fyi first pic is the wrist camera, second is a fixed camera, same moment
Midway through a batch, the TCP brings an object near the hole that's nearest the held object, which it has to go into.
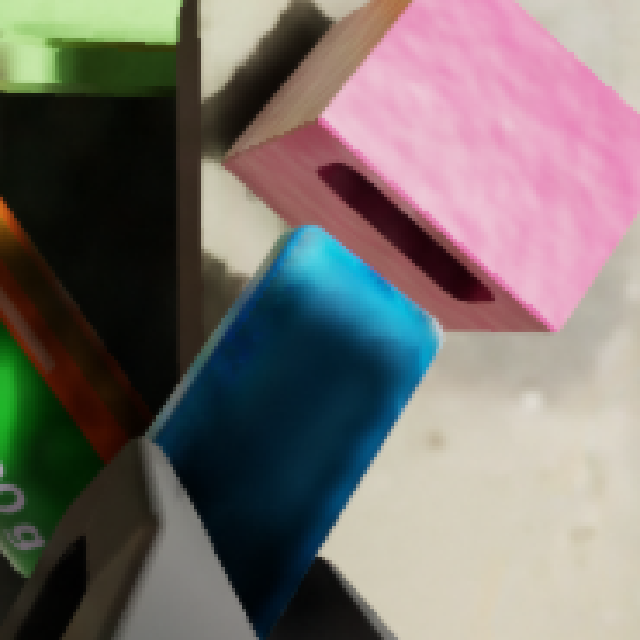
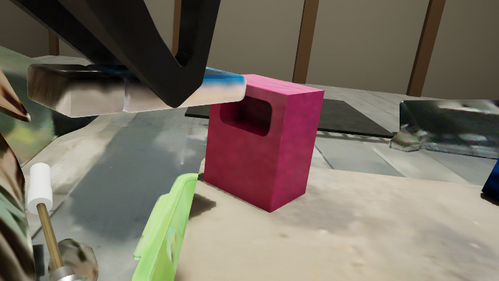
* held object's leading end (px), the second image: (225, 83)
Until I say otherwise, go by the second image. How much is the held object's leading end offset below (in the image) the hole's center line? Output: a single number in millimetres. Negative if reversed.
-14.1
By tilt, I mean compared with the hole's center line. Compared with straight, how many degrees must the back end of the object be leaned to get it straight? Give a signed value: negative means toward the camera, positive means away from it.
+4°
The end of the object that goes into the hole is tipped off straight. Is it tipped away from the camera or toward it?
away
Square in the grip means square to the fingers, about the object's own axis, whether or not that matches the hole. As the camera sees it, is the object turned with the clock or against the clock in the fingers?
against
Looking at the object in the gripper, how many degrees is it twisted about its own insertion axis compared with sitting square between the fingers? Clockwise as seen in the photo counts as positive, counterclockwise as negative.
-8°
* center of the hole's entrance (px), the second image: (244, 112)
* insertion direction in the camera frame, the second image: [0.61, -0.16, 0.77]
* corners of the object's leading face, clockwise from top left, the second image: (205, 66), (249, 76), (245, 101), (203, 89)
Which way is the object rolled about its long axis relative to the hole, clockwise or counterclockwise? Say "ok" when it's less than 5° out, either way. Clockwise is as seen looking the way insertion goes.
ok
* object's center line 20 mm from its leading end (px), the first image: (287, 403)
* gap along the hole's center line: 11.3 mm
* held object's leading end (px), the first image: (370, 274)
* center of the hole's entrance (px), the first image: (403, 233)
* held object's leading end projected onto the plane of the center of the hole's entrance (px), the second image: (241, 82)
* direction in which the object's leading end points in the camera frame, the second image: [0.56, -0.15, 0.82]
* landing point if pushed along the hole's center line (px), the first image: (418, 209)
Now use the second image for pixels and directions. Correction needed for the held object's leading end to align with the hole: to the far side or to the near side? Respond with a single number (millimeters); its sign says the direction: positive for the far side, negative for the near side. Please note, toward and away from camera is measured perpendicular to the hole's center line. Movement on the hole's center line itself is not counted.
0.4
